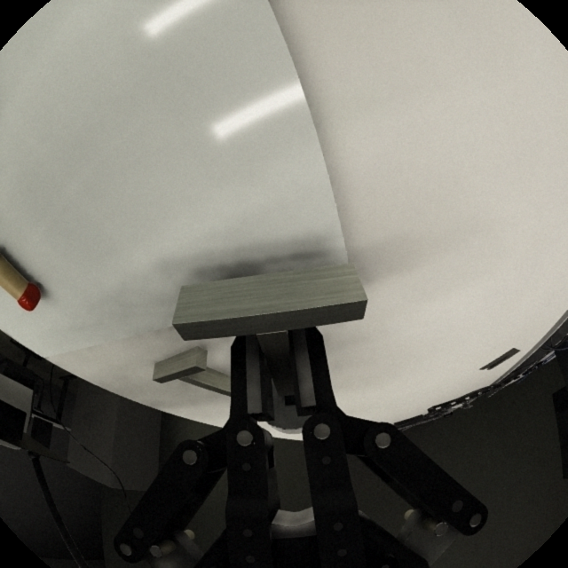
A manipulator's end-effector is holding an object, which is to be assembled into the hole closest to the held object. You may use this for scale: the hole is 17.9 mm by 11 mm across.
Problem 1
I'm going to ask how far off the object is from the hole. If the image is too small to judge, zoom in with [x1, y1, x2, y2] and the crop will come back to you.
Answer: [210, 300, 350, 440]
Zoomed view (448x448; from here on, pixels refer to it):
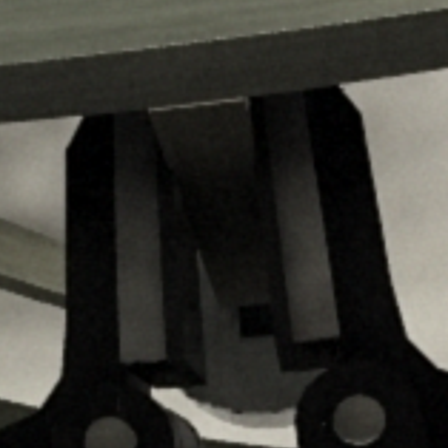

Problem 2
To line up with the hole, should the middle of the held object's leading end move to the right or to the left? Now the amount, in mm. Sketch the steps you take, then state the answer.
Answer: Leading end at [245, 260], hole at [257, 291]
Gap along the axis ≈ 22.2 mm
Pushed straight in, it lands at [256, 295]
Its miss has a component of 2.0 px to the left
Scale that way ≈ 5.32 px/mm
Offset = 2.0 / 5.32 = 0.4 mm
Answer: Right, 0.4 mm

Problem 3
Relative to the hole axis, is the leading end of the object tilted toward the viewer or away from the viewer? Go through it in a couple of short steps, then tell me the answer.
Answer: If it were straight, the object would be seen about 19° from end-on
It's seen about 23° from end-on
Its rear end leans 23 - 19 = 4° away from the viewer, so its leading end points toward the viewer
Answer: Toward

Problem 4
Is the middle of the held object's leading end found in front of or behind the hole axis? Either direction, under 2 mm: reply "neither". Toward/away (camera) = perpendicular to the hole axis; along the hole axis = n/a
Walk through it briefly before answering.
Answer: Leading end at [245, 260], hole at [257, 291]
Gap along the axis ≈ 22.2 mm
Pushed straight in, it lands at [256, 295]
Its miss has a component of 2.9 px toward the viewer
Scale that way ≈ 4.94 px/mm
Offset = 2.9 / 4.94 = 0.6 mm
Answer: neither

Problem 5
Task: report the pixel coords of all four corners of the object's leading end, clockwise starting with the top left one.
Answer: [213, 219], [270, 212], [280, 302], [220, 309]

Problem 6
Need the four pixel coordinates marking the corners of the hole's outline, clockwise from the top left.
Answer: [226, 251], [282, 245], [291, 333], [231, 338]

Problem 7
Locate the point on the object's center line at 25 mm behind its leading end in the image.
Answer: [228, 192]

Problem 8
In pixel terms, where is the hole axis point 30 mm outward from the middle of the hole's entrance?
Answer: [242, 241]

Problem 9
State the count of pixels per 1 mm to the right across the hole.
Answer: 5.3

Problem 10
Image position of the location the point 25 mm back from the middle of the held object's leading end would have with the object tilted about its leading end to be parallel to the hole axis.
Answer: [228, 205]

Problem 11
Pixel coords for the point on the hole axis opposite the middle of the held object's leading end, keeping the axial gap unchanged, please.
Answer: [247, 256]

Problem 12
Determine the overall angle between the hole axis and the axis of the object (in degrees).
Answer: 5 degrees

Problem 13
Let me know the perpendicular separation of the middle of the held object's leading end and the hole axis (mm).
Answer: 0.7 mm
